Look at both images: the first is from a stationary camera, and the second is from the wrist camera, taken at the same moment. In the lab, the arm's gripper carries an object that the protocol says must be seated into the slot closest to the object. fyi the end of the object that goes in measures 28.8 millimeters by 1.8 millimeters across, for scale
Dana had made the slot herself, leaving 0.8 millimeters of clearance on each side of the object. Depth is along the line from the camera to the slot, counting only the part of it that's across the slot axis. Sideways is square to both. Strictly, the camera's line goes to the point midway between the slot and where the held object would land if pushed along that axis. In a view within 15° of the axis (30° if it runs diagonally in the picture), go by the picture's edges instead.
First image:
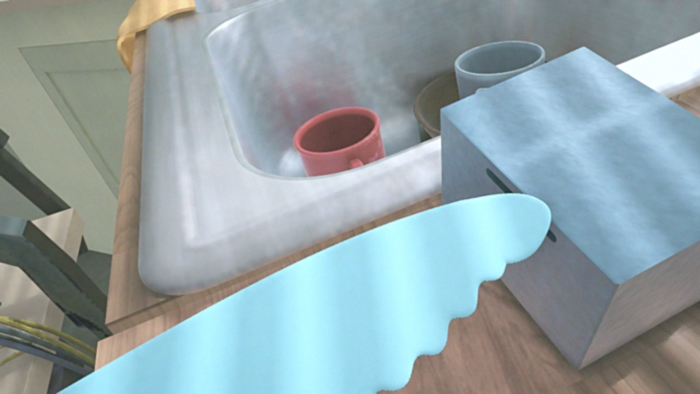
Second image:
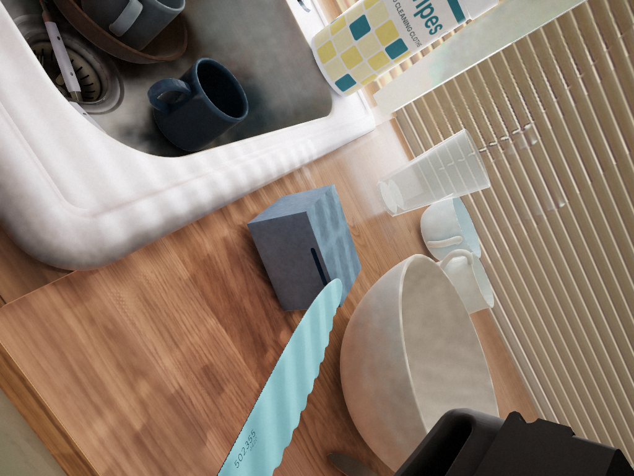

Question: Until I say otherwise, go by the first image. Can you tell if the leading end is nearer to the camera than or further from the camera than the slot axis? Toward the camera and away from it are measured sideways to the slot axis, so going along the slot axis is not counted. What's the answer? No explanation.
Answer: nearer
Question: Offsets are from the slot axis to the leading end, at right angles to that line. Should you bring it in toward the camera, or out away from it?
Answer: Out away from it
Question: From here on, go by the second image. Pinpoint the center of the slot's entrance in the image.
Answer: (319, 267)
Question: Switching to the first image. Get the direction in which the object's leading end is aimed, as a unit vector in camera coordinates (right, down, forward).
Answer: [0.89, -0.42, 0.20]
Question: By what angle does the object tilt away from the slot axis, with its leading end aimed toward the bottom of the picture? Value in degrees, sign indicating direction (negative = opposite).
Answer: -1.1
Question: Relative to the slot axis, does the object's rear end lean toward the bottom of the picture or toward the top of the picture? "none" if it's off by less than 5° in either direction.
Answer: none
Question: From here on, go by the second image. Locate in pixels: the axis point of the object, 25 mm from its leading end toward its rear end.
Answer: (329, 304)
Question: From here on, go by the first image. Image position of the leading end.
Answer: (545, 204)
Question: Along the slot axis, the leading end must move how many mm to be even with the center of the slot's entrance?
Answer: 3.3 mm
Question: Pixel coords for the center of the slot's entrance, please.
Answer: (518, 202)
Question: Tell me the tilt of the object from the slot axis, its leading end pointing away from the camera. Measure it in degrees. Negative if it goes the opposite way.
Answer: 0.8
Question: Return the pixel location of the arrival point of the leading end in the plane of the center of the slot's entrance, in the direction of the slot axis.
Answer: (556, 198)
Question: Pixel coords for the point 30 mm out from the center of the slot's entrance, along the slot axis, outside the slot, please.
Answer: (424, 249)
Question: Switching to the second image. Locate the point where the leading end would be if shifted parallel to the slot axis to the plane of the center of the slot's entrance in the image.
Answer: (342, 280)
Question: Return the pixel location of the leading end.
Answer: (341, 282)
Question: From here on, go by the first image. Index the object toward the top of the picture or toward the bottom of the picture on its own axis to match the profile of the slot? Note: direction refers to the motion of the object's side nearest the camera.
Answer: up
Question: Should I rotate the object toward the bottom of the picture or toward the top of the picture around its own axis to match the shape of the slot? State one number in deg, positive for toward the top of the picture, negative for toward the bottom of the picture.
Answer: 5.8
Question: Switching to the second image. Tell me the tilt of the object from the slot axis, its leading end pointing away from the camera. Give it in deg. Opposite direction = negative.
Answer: -0.8
